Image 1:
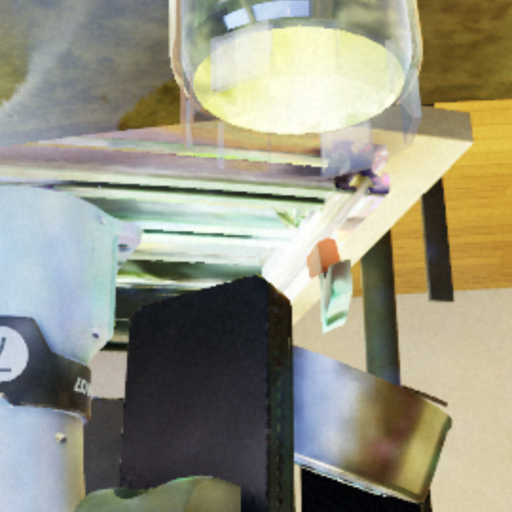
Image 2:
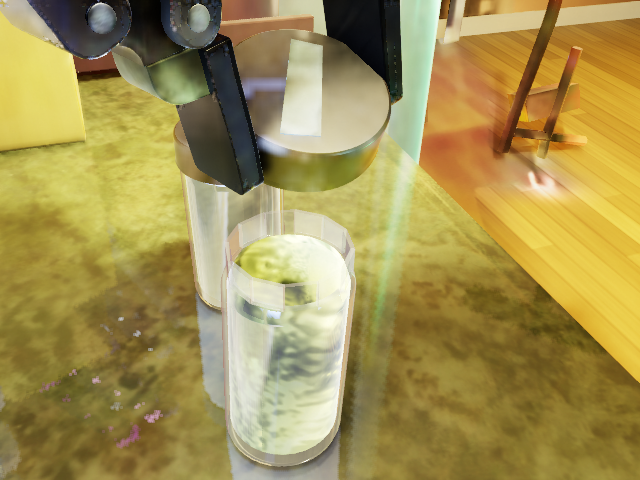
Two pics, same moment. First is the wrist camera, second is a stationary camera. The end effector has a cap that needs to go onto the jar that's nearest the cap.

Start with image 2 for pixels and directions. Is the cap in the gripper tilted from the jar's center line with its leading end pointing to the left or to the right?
Left

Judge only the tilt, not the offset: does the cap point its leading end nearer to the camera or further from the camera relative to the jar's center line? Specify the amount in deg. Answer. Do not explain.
21 degrees further

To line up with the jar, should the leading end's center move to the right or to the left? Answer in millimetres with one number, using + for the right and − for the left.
-2

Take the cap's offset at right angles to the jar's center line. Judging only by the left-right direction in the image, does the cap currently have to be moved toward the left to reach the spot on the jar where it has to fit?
Yes

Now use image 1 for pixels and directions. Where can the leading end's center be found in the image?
(310, 373)

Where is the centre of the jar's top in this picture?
(300, 131)

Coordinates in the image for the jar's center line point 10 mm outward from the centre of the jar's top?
(302, 187)

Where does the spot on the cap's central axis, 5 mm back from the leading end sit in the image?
(299, 404)

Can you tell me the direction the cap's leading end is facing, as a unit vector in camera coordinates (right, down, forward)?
[0.34, -0.93, 0.15]

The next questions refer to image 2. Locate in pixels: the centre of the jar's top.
(289, 245)

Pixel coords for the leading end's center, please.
(296, 124)

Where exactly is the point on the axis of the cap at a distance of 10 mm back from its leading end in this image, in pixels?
(303, 97)

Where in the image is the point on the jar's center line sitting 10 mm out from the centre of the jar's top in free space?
(289, 217)

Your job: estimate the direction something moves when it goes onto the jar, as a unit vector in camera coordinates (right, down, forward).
[-0.03, 0.81, 0.59]

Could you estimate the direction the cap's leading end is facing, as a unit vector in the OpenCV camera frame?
[-0.20, 0.54, 0.82]

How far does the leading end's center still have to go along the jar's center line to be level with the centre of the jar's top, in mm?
40 mm

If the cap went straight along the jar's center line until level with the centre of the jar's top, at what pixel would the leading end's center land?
(295, 244)

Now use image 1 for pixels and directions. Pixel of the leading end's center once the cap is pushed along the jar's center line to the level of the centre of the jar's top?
(301, 136)

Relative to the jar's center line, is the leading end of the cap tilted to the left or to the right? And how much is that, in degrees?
22 degrees right

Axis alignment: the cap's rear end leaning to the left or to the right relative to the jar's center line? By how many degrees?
22 degrees left
